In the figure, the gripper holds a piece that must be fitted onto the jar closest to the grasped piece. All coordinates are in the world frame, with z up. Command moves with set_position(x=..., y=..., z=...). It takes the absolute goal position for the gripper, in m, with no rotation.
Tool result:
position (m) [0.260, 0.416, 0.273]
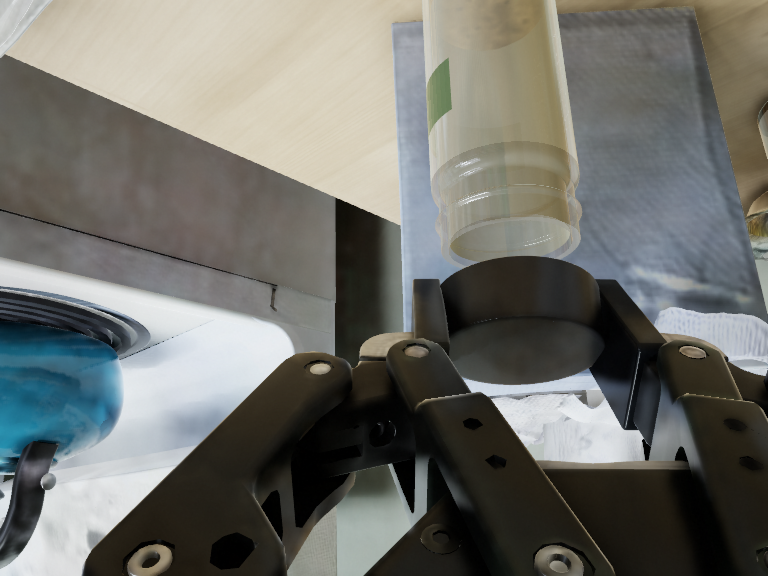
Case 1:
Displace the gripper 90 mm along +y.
set_position(x=0.260, y=0.506, z=0.273)
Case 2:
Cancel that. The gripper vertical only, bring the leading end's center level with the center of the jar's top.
set_position(x=0.260, y=0.416, z=0.259)
